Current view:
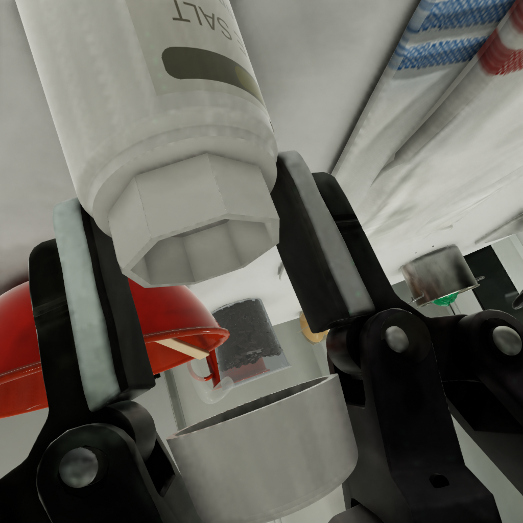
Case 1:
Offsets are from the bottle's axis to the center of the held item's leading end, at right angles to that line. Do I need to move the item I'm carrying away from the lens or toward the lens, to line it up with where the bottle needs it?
I need to move it toward the lens.

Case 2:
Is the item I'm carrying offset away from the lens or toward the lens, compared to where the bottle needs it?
It's offset away from the lens.
